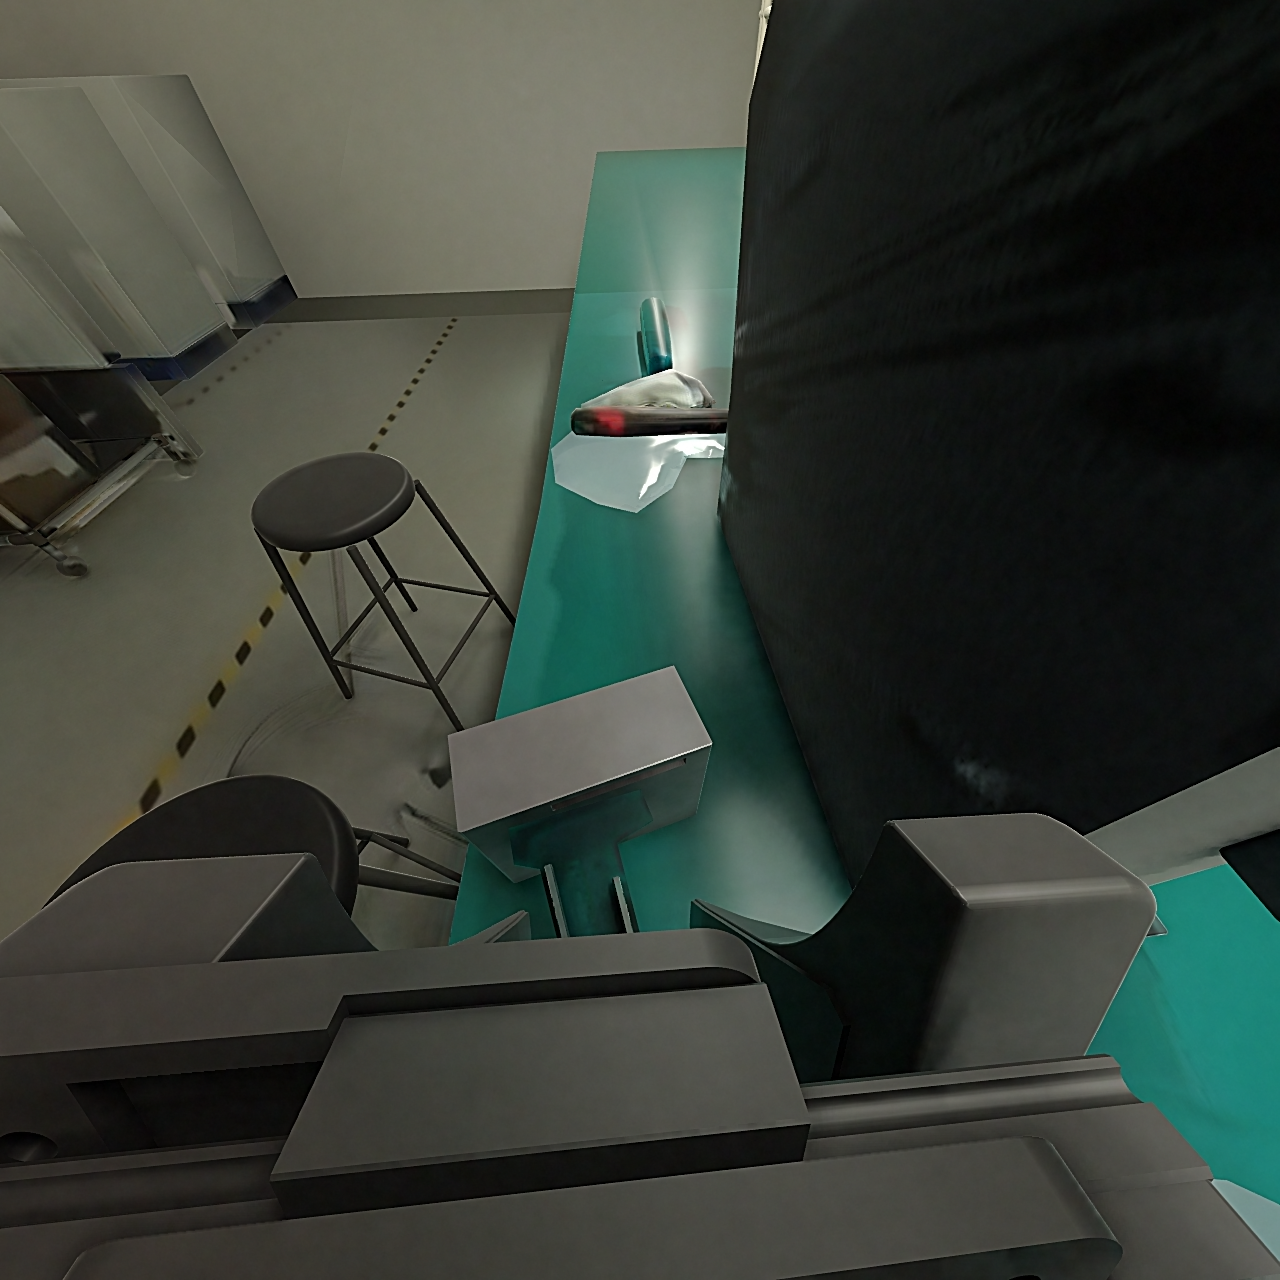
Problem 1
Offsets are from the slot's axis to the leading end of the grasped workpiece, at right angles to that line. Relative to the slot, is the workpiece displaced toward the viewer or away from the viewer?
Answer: Toward the viewer

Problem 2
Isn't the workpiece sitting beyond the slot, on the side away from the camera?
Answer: No

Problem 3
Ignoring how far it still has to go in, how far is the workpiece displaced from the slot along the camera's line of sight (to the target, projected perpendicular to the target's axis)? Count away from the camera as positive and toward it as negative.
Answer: -2.6 mm

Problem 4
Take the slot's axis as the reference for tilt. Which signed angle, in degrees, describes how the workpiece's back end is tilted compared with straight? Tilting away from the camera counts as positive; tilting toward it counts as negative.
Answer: +5°

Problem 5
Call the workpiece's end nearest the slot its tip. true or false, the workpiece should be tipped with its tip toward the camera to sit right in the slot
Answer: false

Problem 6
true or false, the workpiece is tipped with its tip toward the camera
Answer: true

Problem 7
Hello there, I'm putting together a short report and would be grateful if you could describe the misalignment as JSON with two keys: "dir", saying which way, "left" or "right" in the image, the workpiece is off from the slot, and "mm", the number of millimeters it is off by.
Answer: {"dir": "left", "mm": 17.5}

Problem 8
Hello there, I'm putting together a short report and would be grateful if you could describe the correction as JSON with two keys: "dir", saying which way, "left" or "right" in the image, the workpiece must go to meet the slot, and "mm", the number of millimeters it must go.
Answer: {"dir": "right", "mm": 17.5}

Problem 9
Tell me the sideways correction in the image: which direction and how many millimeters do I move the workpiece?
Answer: Right, 17.5 mm
